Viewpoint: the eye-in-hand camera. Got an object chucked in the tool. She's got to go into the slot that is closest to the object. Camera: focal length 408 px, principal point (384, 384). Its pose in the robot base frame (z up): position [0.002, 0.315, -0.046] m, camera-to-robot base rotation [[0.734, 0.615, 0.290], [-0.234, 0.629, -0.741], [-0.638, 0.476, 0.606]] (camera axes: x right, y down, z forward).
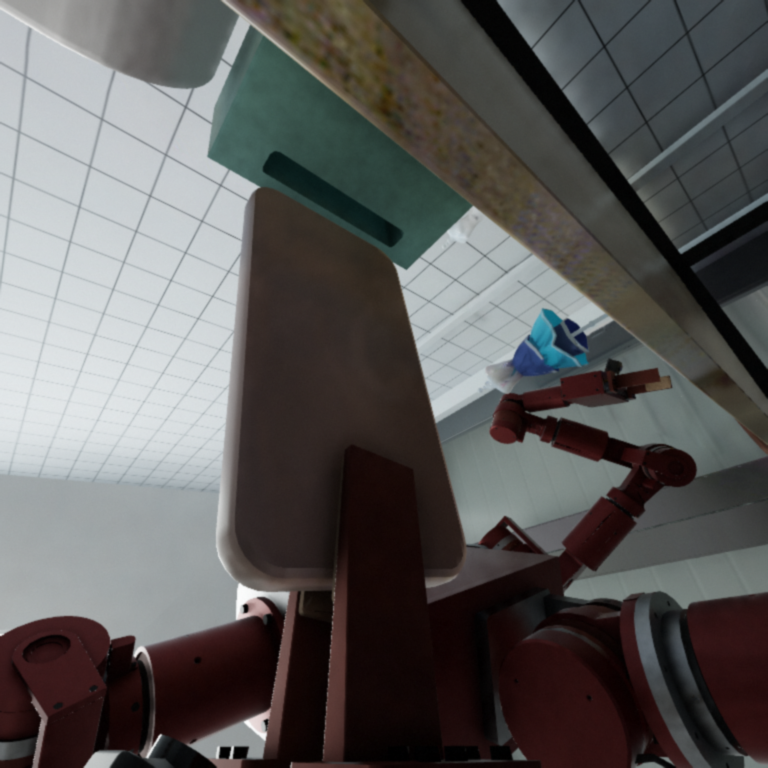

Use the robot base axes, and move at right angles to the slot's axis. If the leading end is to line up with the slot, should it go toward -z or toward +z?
-z
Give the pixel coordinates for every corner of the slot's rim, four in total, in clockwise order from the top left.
(273, 147), (406, 233), (391, 248), (260, 170)
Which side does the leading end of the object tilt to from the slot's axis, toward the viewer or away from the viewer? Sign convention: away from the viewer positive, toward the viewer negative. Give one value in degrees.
+4
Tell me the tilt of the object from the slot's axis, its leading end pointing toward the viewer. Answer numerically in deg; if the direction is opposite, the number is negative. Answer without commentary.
-4
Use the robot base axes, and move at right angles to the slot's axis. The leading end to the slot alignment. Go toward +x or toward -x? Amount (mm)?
4.3 mm +x
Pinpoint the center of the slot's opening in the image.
(340, 205)
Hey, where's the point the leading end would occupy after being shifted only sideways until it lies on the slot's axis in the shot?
(343, 222)
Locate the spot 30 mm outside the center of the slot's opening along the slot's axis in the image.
(346, 244)
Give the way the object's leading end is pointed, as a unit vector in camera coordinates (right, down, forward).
[-0.15, -0.81, 0.57]
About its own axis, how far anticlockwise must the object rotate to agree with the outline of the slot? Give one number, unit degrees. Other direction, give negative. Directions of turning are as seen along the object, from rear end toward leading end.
-1
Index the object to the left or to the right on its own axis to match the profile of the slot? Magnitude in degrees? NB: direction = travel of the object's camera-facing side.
1° right
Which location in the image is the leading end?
(326, 228)
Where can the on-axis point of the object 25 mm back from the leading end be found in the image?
(330, 260)
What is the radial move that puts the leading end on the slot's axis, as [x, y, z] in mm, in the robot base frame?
[4.3, -2.3, -7.4]
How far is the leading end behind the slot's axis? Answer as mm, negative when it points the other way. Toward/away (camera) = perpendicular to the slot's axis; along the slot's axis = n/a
+2.4
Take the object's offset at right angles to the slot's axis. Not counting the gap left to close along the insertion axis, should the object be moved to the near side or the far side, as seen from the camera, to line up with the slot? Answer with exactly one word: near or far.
near
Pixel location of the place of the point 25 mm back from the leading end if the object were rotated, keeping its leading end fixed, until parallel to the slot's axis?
(330, 263)
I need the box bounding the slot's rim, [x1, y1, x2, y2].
[260, 147, 406, 248]
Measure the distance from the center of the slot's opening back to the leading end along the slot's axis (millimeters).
14.2
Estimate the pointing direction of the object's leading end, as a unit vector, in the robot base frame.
[-0.44, -0.90, 0.06]
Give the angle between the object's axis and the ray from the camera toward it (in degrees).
34
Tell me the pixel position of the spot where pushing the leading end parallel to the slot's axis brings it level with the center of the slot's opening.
(324, 210)
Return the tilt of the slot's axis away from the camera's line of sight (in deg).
35
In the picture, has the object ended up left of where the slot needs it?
Yes
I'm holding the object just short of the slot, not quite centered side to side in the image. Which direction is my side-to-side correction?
Rightward.
